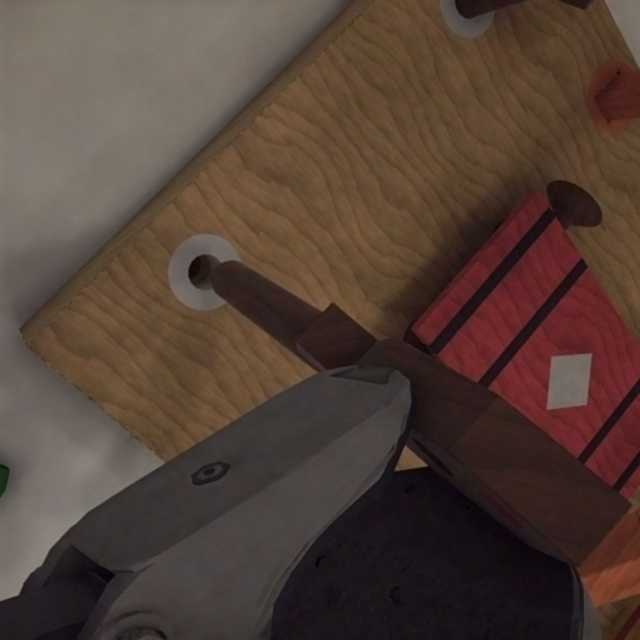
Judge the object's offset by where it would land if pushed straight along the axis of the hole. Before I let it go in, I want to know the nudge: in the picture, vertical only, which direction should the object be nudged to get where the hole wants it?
Down

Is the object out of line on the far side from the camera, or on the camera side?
On the camera side, 3.5 mm.

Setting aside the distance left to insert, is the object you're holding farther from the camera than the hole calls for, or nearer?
Nearer

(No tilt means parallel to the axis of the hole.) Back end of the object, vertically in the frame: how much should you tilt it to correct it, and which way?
5.7°, up

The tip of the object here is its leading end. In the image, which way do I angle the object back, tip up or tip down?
Tip down

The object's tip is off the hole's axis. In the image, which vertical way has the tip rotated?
Up
